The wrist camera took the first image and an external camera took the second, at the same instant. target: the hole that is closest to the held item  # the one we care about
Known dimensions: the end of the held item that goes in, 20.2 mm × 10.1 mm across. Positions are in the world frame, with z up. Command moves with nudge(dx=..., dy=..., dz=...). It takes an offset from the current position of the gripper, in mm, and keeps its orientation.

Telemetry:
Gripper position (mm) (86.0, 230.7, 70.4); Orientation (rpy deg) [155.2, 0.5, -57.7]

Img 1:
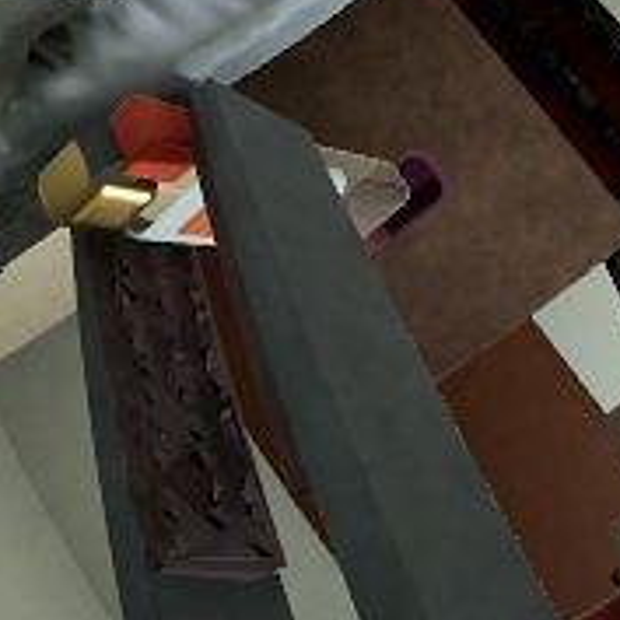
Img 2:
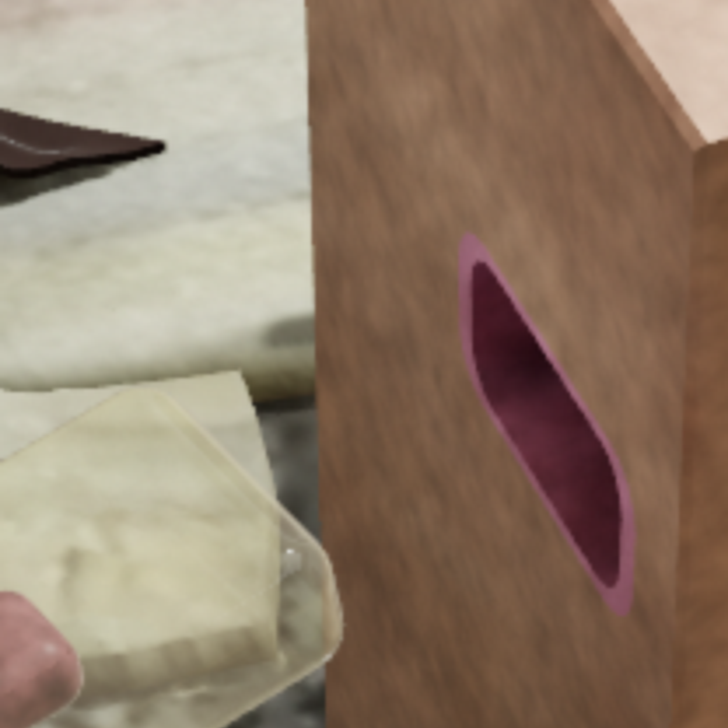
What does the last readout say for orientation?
[155.2, 0.5, -57.7]
